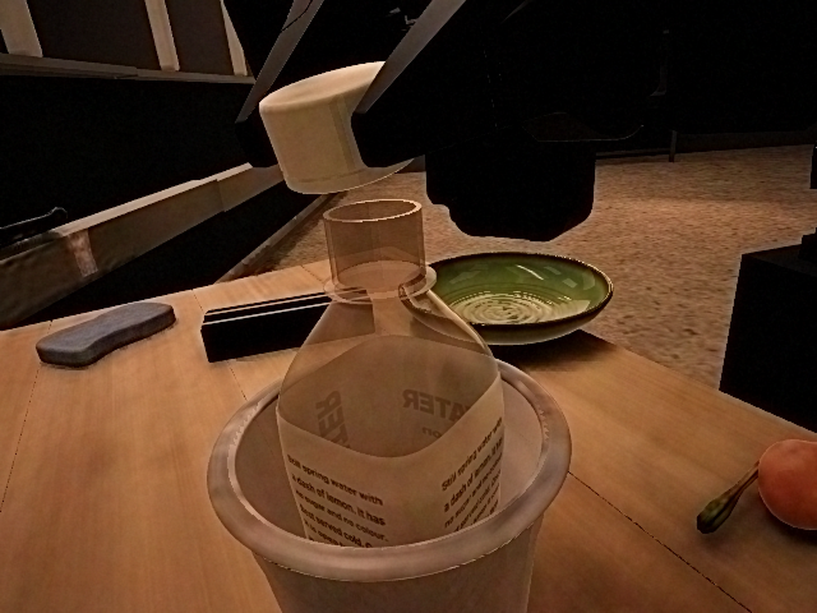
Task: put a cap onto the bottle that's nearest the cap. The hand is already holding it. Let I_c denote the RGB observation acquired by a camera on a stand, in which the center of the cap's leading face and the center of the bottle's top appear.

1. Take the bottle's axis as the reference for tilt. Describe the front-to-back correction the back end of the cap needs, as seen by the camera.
Leaning away from the camera

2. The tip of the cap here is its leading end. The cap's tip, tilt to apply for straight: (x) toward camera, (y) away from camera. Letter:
x

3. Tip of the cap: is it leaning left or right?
Right.

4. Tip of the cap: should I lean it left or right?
Left.

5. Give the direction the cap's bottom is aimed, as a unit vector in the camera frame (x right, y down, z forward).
[0.23, 0.81, 0.54]

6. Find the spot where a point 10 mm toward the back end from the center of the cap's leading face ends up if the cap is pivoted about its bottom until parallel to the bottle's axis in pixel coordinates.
[347, 120]

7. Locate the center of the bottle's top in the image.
[372, 209]

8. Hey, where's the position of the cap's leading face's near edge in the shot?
[357, 188]

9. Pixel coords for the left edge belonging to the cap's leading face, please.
[287, 183]

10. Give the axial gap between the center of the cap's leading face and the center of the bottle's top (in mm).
11.5 mm

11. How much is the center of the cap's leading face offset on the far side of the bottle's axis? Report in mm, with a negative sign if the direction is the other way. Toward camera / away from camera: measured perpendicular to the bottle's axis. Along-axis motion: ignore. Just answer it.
-3.0

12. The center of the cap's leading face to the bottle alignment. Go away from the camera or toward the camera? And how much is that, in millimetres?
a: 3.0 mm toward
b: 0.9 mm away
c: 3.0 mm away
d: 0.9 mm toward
c

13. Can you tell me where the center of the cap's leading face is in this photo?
[353, 165]

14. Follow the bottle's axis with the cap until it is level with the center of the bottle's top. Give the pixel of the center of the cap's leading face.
[358, 213]

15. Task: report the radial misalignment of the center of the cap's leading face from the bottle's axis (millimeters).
4.6 mm

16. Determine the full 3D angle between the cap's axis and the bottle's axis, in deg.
14°
